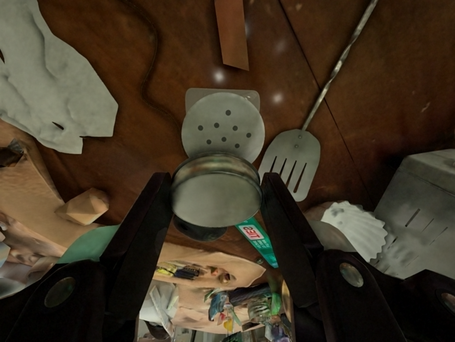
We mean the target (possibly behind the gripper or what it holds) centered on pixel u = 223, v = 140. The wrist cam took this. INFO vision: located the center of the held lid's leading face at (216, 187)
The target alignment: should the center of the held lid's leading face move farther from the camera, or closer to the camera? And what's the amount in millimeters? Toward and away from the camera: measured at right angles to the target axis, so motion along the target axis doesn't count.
closer, 23 mm
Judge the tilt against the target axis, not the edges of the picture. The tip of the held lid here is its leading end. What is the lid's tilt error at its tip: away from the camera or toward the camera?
The tip is off by 11.2° toward the camera.
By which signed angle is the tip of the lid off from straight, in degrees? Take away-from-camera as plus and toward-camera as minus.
-11.2°
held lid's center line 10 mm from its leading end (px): (216, 203)
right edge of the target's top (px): (265, 140)
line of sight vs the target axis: 17.9°
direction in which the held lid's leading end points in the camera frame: [-0.05, -0.66, 0.75]
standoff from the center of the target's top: 5 mm
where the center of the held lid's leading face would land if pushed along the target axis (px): (217, 181)
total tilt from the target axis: 11.2°
